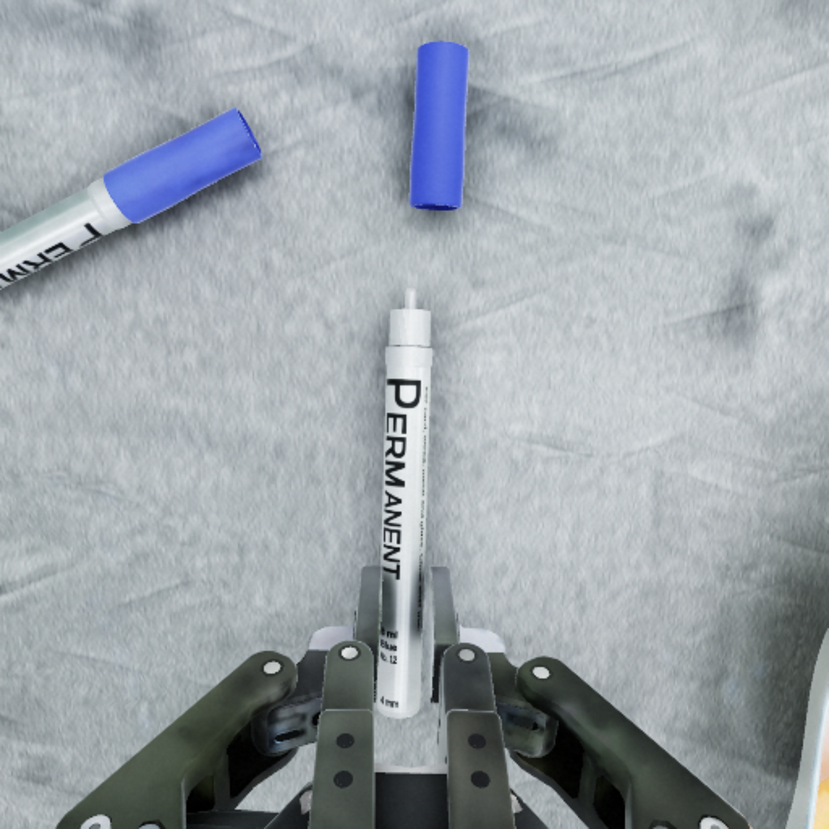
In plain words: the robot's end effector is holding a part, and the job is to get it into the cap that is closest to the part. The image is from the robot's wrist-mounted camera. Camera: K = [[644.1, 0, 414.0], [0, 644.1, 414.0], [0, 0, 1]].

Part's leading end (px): x=411, y=287
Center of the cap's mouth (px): x=435, y=207
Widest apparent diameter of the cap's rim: 45 px
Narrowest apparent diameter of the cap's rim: 6 px
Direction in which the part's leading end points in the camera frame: [0.03, -1.00, -0.04]
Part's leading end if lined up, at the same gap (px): x=431, y=288
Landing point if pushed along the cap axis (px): x=414, y=205
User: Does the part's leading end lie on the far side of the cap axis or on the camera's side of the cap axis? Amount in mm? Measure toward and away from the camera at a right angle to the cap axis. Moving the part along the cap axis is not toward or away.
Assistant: Unclear from this view: somewhere between 12.0 mm to the camera's side and 5.0 mm to the far side. A closer look or another angle would help.
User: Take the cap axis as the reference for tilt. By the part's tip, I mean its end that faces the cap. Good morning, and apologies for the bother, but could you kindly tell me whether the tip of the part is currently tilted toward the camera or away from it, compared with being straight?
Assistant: Away
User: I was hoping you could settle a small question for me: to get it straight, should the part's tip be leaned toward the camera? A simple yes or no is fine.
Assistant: Yes
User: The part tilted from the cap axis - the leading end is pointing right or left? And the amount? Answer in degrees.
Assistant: Left, 0.9 degrees
